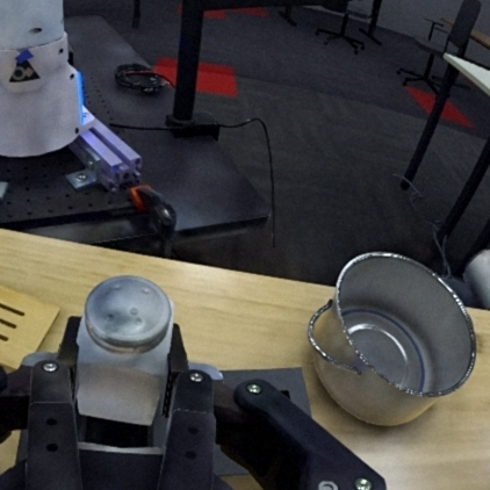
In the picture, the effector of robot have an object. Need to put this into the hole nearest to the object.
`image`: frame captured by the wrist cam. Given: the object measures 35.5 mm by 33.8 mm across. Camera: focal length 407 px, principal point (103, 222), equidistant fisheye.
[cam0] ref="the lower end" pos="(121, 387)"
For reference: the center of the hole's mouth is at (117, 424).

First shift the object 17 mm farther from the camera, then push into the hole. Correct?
No. That move goes the wrong way. Roll the object 7.4° counterclockwise, as seen from its rear end. Move the object 17 mm closer to the camera. Then push it straight in.
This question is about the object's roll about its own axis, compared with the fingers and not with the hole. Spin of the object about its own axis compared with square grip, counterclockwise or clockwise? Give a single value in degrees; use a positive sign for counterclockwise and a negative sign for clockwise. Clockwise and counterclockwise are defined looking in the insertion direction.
-6.5
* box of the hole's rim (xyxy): [77, 389, 153, 461]
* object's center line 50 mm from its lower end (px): (126, 332)
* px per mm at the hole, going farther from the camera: 1.9
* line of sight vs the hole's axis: 20.3°
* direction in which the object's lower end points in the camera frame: [0.00, 0.75, 0.66]
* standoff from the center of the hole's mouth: 8 mm
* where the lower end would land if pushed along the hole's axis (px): (120, 394)
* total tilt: 0.4°
